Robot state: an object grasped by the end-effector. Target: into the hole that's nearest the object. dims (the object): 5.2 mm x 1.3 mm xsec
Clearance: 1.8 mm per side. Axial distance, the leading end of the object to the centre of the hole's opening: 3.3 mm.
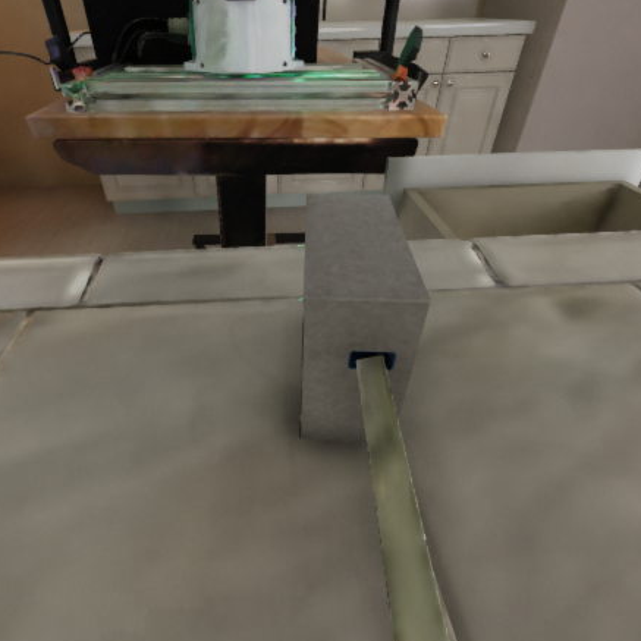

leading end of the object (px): x=369, y=360
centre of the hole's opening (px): x=371, y=360
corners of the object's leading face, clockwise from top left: x=355, y=360, x=382, y=354, x=384, y=359, x=357, y=365
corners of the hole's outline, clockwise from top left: x=350, y=351, x=395, y=352, x=391, y=370, x=348, y=368
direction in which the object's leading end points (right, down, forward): [0.09, -0.51, 0.85]
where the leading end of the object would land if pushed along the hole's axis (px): x=367, y=347
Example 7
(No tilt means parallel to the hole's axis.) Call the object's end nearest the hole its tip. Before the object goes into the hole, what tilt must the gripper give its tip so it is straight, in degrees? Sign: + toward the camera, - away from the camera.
+6°
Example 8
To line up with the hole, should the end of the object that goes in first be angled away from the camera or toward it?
toward
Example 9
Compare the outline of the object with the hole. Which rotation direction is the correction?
Clockwise
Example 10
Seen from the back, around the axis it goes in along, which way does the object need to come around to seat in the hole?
Clockwise
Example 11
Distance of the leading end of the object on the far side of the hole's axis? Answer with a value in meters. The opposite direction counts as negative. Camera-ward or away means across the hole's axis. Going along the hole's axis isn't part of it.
-0.0037
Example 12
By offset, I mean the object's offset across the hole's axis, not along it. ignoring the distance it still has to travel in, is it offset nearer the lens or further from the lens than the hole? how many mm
nearer the lens, 3.7 mm
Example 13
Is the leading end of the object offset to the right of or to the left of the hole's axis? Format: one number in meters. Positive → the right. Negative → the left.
-0.0003
